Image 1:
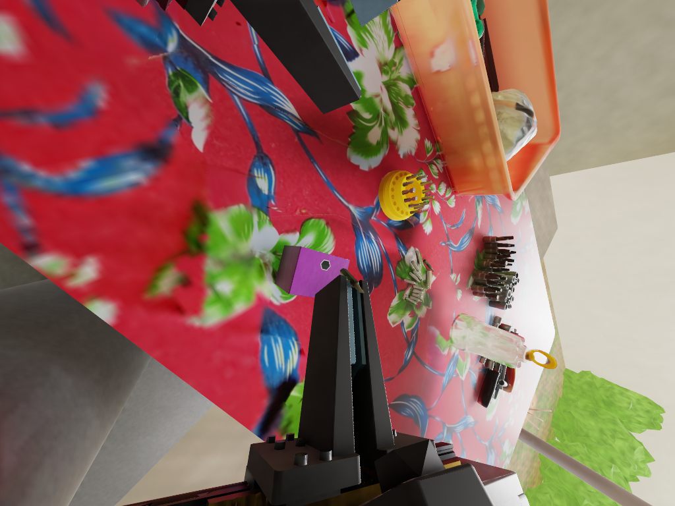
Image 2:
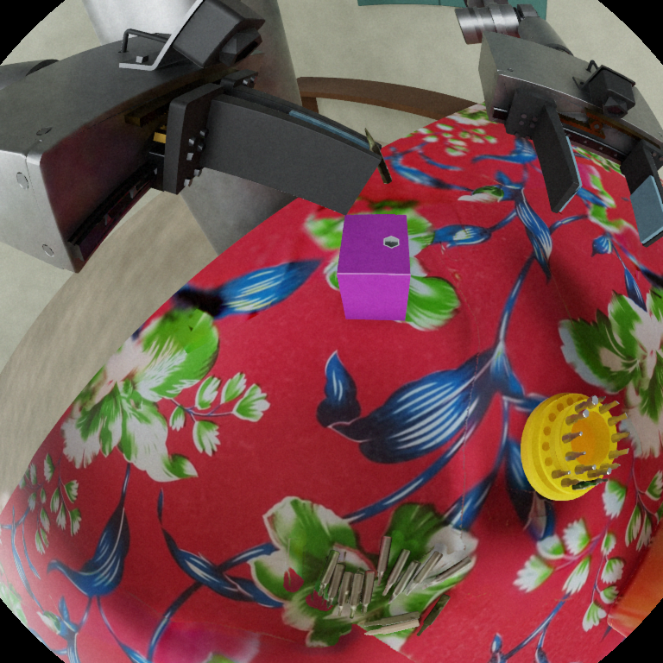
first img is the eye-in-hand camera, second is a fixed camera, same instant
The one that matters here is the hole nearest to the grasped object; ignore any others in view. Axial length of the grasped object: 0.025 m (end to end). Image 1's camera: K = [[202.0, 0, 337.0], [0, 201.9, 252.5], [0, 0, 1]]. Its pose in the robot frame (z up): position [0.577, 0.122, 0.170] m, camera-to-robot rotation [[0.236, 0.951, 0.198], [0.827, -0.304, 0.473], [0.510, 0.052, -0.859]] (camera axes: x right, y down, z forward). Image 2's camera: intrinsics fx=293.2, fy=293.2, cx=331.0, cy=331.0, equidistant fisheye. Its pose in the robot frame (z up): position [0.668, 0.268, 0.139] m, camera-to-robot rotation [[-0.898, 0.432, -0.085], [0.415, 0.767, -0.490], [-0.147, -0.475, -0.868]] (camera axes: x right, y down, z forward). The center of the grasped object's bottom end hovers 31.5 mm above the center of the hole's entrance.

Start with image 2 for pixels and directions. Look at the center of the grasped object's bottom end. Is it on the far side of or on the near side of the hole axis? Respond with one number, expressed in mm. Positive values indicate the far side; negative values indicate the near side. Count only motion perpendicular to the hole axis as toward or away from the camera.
5

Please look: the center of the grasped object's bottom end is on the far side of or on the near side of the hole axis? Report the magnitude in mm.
5 mm to the far side

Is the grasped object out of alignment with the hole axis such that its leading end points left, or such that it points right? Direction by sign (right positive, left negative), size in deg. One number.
18

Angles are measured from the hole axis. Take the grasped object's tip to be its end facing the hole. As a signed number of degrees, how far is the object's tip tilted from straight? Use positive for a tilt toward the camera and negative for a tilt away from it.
+5°

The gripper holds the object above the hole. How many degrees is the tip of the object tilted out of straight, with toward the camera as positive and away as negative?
+5°

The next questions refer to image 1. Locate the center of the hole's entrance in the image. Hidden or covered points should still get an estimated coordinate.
(325, 265)

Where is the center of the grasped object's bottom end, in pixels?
(343, 271)

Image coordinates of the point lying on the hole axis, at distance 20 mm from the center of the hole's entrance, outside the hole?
(339, 268)

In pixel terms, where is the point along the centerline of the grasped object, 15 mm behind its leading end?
(353, 282)

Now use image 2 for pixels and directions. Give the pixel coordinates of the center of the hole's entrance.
(391, 241)

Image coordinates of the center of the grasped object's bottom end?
(388, 181)

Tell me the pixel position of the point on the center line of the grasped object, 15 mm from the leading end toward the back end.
(375, 150)

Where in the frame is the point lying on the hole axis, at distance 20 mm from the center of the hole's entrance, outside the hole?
(391, 209)

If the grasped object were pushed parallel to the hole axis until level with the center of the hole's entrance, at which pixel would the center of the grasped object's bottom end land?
(388, 235)

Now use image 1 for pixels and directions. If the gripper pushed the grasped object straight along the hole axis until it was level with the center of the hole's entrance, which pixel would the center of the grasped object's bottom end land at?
(319, 265)
